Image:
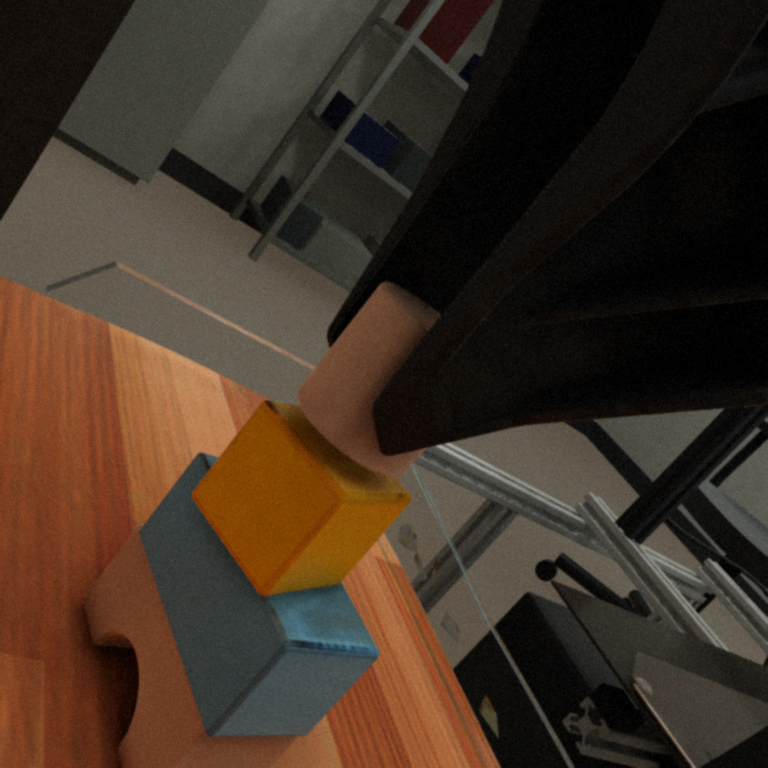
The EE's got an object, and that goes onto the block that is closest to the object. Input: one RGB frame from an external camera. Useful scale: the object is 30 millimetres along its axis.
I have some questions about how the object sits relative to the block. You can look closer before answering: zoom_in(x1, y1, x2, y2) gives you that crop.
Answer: zoom_in(160, 300, 460, 600)
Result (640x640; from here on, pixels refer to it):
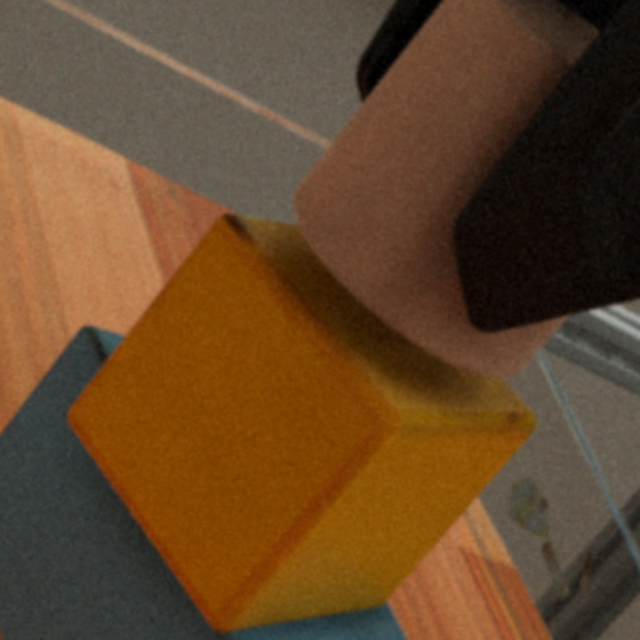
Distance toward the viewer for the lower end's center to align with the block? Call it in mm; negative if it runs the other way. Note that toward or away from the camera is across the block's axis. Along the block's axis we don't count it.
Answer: -2
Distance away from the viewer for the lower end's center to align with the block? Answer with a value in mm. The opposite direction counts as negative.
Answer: 2
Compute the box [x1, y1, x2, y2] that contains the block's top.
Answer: [219, 205, 547, 421]
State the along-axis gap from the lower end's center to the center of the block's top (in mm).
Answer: 5 mm
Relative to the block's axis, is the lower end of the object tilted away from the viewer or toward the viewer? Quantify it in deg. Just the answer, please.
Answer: 0 degrees
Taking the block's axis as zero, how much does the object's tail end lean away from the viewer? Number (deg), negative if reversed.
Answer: 0
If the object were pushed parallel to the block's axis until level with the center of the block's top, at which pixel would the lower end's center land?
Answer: [379, 316]
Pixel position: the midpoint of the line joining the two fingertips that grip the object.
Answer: [415, 195]
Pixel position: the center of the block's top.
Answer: [388, 317]
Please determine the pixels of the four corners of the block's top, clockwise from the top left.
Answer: [219, 205], [381, 233], [547, 421], [397, 421]
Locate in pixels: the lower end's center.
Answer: [406, 282]
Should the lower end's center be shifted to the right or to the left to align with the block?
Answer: right
